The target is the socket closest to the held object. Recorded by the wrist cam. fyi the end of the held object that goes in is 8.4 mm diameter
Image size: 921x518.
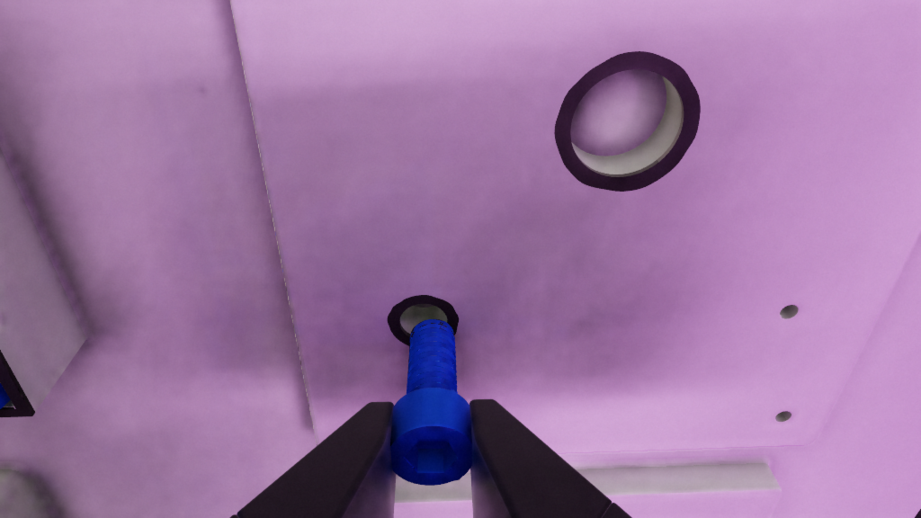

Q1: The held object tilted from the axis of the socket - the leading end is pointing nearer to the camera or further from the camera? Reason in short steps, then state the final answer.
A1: Leading end at (432, 336)
20 mm back along its center line: (434, 416)
If it were straight, that would be at (432, 420)
The difference has a component of 4.3 px nearer to the camera
At about 4.33 px/mm, that's 4.3 / 4.33 = 1.0 mm
Its tail end leans asin(1.0 / 20) = 3° that way, so its leading end points further from the camera
So: further
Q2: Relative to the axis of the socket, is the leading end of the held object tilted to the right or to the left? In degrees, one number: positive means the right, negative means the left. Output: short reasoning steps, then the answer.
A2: Leading end at (432, 336)
20 mm back along its center line: (434, 416)
If it were straight, that would be at (432, 420)
The difference has a component of 1.6 px to the right
At about 6.35 px/mm, that's 1.6 / 6.35 = 0.3 mm
Its tail end leans asin(0.3 / 20) = 1° that way, so its leading end points to the left
So: -1
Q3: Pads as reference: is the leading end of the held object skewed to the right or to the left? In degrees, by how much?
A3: left, 1°
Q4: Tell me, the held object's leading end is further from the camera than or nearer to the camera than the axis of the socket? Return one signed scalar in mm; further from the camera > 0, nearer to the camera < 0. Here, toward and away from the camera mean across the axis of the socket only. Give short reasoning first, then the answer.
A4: Leading end at (432, 336), socket at (423, 322)
Gap along the axis ≈ 1.1 mm
Pushed straight in, it lands at (432, 332)
Its miss has a component of 10.6 px further from the camera
Scale that way ≈ 4.13 px/mm
Offset = 10.6 / 4.13 = 2.6 mm
So: 2.6
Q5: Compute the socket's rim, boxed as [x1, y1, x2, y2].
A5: [399, 303, 447, 340]
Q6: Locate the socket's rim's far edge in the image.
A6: (423, 340)
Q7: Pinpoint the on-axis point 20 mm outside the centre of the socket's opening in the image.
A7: (422, 404)
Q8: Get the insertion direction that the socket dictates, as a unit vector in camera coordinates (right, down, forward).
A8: [-0.04, -0.56, 0.83]
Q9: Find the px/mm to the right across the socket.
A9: 5.4
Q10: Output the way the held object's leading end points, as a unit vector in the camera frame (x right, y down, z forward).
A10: [-0.06, -0.52, 0.85]
